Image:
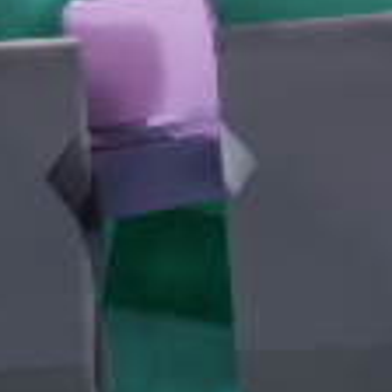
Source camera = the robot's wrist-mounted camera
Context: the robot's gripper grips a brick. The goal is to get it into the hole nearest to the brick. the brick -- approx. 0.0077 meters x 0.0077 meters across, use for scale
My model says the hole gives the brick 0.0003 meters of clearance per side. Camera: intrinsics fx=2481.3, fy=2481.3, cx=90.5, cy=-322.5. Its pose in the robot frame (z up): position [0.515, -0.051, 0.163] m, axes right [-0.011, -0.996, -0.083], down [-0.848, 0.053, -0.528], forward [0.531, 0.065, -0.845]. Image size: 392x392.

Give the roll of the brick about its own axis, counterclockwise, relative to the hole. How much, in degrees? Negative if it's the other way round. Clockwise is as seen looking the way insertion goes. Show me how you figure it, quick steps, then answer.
Across its lower end, its midline runs from (87, 154) to (228, 128)
Matched to the hole, that would run from (87, 130) to (229, 153)
So it's rolled about 21° counterclockwise
So: 21
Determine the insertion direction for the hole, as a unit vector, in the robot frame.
[0.00, 0.00, -1.00]
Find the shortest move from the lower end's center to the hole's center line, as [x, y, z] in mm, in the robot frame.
[-3.0, -0.2, 0.0]
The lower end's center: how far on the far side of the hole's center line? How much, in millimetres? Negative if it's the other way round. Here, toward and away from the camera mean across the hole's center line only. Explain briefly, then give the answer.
Lower end at (158, 141), hole at (171, 239)
Gap along the axis ≈ 7.0 mm
Pushed straight in, it lands at (165, 188)
Its miss has a component of 51.5 px away from the camera
Scale that way ≈ 17.33 px/mm
Offset = 51.5 / 17.33 = 3.0 mm
So: 3.0
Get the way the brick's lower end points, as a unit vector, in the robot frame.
[-0.02, 0.00, -1.00]
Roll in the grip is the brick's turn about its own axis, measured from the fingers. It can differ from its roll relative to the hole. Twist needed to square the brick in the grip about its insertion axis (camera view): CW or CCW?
CW
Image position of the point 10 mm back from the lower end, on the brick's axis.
(146, 64)
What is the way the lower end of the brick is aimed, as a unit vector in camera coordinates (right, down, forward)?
[0.08, 0.54, 0.84]
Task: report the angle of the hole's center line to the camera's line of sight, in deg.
19°
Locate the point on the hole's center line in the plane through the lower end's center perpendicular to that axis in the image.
(163, 194)
